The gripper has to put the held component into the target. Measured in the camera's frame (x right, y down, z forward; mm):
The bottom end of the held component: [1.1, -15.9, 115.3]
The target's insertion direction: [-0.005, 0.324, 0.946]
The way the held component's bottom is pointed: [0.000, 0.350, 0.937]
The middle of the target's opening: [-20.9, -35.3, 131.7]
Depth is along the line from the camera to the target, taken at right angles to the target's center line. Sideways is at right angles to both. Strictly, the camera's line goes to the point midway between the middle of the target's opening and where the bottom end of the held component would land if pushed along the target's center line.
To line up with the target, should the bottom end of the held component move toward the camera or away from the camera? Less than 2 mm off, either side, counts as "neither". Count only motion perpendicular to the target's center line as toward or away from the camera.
Away
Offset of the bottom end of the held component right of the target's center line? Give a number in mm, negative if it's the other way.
18.3
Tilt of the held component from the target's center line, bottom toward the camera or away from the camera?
Toward
